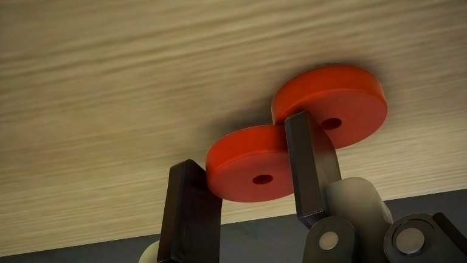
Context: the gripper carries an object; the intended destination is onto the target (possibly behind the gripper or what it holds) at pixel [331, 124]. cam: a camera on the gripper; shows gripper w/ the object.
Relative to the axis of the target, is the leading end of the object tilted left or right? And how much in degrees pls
2° left

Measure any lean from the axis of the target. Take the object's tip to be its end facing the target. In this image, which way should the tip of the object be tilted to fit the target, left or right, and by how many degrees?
Right, 2 degrees

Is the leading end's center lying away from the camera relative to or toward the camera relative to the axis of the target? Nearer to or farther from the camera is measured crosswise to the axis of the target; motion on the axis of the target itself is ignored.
Away

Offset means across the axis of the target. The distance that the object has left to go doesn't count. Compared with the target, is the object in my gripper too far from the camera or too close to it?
It's too far from the camera.
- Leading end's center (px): [258, 154]
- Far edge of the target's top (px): [332, 151]
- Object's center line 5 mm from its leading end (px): [260, 167]
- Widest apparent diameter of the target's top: 116 px
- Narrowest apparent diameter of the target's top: 59 px
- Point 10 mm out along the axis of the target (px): [337, 151]
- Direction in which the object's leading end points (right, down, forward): [-0.11, -0.83, 0.54]
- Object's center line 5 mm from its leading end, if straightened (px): [260, 167]
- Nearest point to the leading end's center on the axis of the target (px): [332, 127]
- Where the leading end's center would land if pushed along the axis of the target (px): [258, 150]
